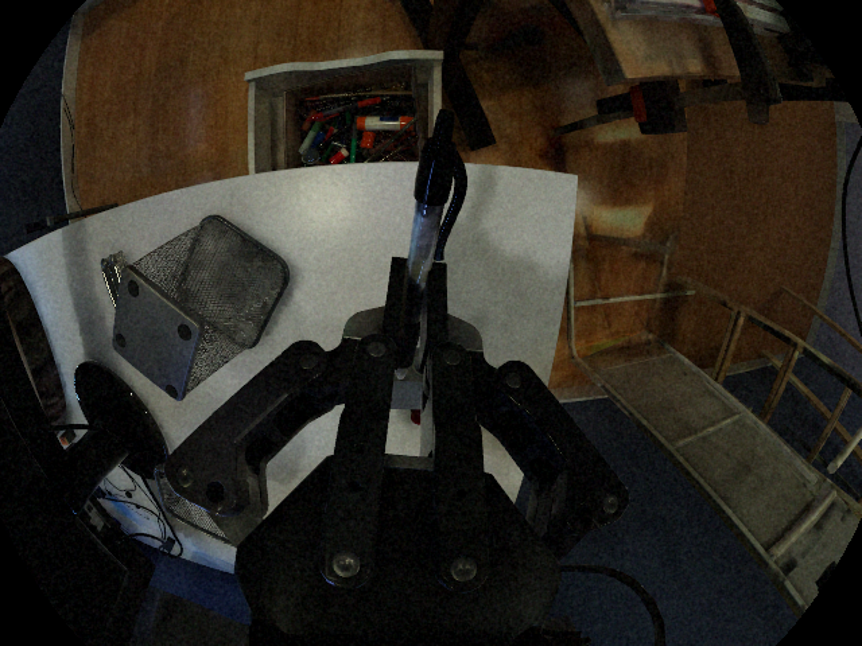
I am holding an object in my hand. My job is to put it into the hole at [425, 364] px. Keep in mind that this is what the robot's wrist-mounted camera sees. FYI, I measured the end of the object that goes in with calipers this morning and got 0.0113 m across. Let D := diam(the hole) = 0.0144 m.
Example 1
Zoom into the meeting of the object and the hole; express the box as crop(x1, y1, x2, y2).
crop(330, 300, 470, 440)
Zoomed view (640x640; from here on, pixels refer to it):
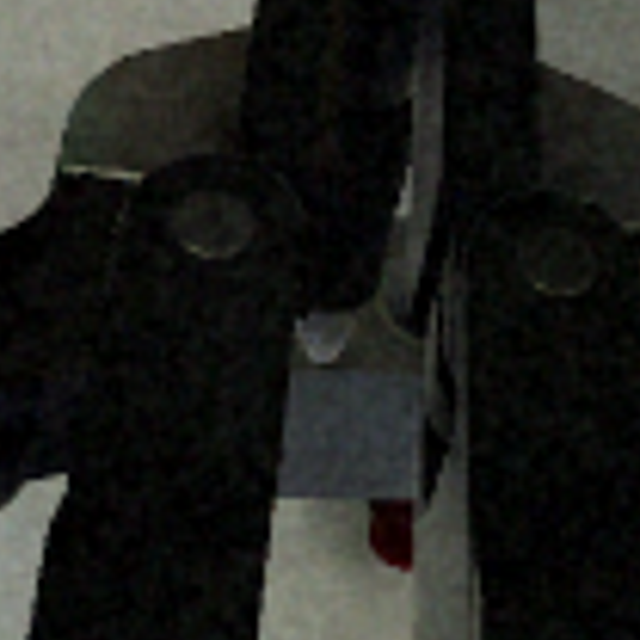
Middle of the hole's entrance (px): [434, 296]
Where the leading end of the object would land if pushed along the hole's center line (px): [318, 367]
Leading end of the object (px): [321, 349]
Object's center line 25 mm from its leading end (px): [338, 247]
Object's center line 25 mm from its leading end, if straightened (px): [338, 245]

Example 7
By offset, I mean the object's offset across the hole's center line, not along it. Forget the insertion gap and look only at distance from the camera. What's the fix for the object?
Move it away from the camera.

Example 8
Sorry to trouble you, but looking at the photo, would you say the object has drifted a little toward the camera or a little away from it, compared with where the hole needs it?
toward
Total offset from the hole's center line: 19.7 mm
